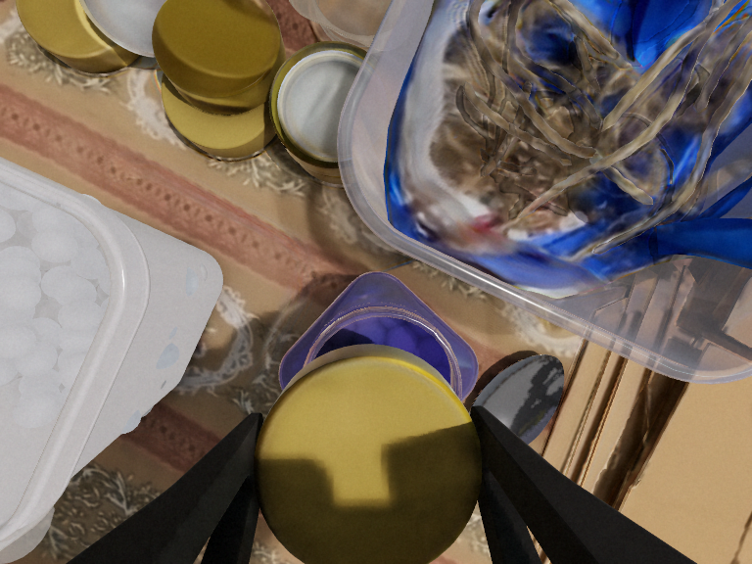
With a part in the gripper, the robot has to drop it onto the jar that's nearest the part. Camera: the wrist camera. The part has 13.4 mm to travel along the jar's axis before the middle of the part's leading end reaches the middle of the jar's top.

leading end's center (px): (368, 442)
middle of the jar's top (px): (382, 392)
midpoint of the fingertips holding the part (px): (367, 426)
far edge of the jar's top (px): (387, 471)
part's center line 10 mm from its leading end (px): (368, 460)
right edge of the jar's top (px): (462, 385)
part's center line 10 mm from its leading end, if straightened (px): (368, 459)
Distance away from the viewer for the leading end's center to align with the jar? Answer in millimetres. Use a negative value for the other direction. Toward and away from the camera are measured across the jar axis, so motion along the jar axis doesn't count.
-10.0
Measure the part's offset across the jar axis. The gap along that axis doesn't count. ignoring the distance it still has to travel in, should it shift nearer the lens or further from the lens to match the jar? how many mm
nearer the lens, 10.0 mm
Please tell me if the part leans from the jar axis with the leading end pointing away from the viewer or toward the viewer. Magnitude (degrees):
toward, 1 degree
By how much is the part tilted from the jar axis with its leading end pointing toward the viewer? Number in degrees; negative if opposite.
1
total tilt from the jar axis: 1 degree
